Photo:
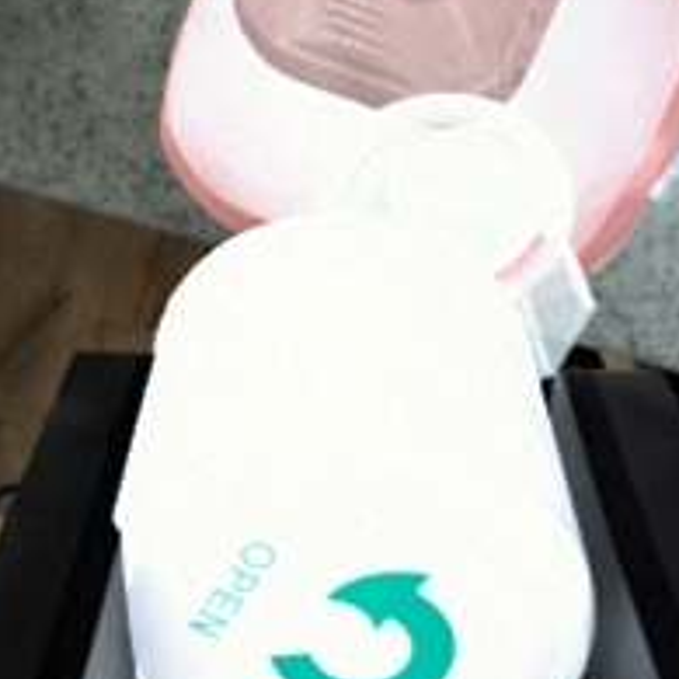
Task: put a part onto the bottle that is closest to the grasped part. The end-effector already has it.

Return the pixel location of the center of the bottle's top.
(474, 304)
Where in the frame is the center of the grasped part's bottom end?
(341, 372)
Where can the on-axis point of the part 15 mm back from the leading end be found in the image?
(338, 522)
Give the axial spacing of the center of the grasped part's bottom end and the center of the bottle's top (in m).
0.0204
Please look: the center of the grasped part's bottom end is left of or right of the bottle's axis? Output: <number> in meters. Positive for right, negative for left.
-0.0130
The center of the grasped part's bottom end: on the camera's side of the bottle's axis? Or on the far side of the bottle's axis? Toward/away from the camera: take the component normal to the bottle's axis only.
camera's side
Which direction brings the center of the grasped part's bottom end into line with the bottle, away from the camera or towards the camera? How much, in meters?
0.0085 m away
